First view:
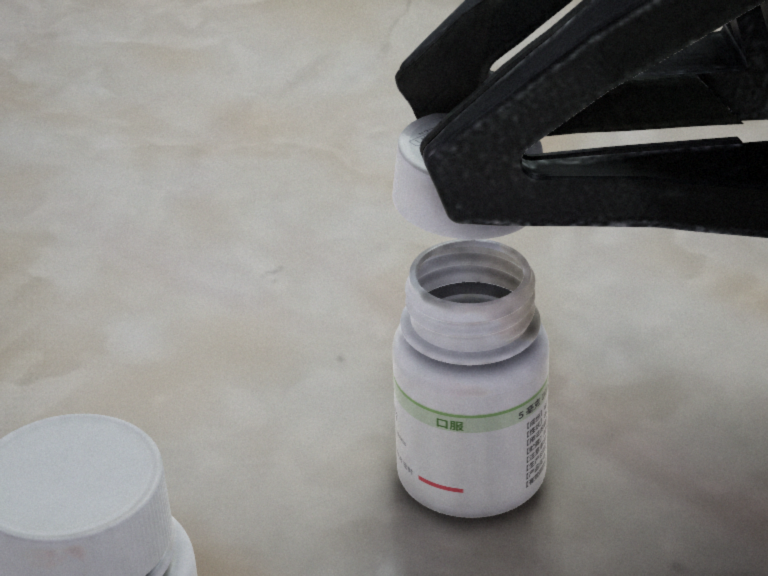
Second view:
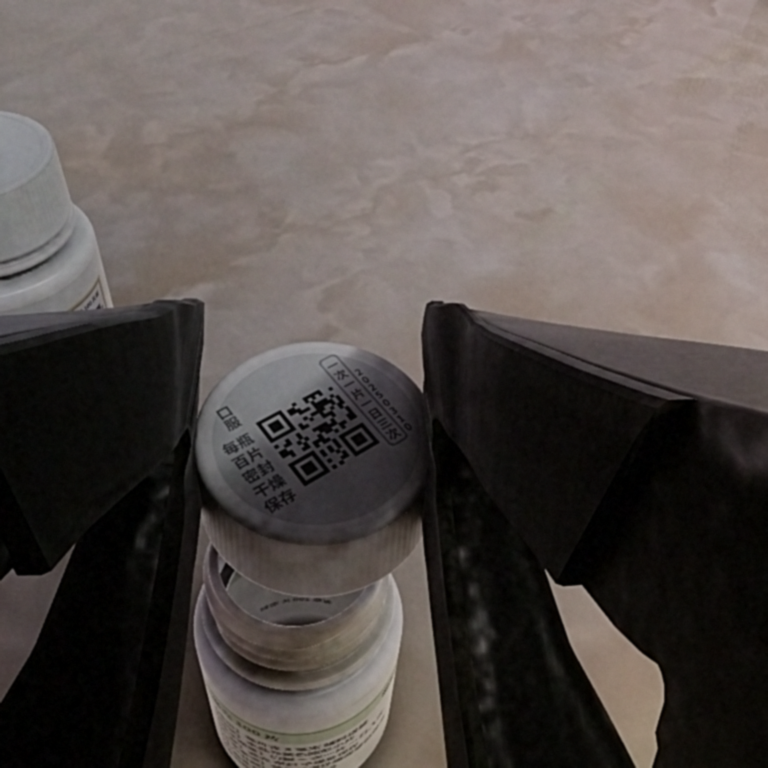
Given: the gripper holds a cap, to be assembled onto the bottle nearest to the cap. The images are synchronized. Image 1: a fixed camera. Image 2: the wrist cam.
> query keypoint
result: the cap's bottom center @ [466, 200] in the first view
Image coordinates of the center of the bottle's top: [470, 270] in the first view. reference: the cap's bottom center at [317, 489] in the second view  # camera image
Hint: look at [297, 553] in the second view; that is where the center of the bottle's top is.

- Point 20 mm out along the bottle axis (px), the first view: [469, 175]
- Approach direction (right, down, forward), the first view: [0.03, 0.82, 0.58]
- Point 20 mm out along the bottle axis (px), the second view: [293, 456]
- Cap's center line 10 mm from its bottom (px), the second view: [317, 439]
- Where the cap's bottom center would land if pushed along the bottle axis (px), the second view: [317, 551]
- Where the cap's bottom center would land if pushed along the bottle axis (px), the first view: [466, 263]
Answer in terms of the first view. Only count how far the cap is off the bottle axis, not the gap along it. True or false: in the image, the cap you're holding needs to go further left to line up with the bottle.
False
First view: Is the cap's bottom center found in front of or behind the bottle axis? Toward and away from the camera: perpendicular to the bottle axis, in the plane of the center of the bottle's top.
Behind
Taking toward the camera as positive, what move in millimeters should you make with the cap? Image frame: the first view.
2.4 mm
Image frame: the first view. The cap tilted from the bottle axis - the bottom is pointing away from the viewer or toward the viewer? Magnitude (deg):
1° toward
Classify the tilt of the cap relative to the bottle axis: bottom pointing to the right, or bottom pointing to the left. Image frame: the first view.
Left
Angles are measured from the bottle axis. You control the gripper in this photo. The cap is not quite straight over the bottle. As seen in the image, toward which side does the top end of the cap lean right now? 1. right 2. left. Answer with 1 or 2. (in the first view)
1
